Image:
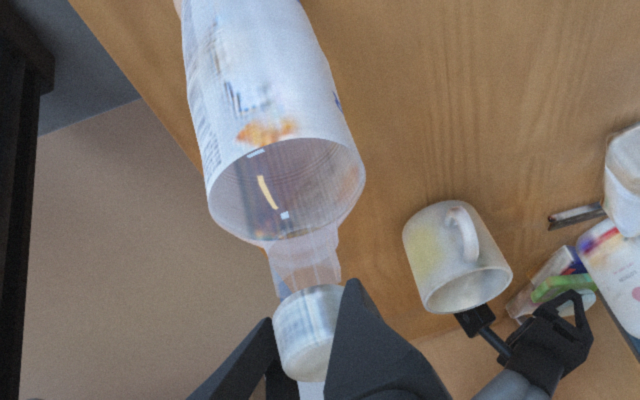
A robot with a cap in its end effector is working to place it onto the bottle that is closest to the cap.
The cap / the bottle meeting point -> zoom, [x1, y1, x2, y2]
[210, 210, 390, 390]
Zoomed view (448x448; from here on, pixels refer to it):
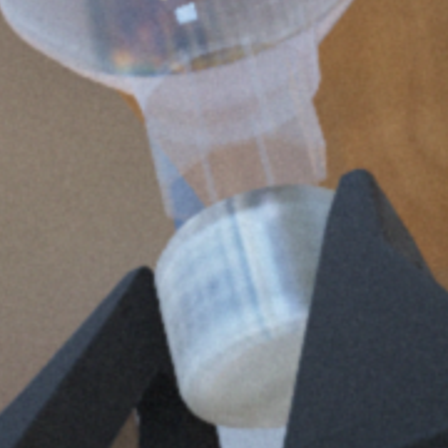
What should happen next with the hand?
Tilt the cap's back end 6.8° to the far side, pivoting on its leading end. Shift the cap 0.002 m to the near side. Then guide it straight on.
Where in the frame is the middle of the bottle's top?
(245,181)
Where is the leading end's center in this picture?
(262,244)
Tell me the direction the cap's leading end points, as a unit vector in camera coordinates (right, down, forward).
[-0.23, -0.70, 0.67]
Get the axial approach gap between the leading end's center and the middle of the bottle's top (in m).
0.009 m
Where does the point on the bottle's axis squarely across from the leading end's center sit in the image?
(260,239)
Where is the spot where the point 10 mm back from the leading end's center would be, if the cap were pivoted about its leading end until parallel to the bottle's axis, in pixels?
(281,314)
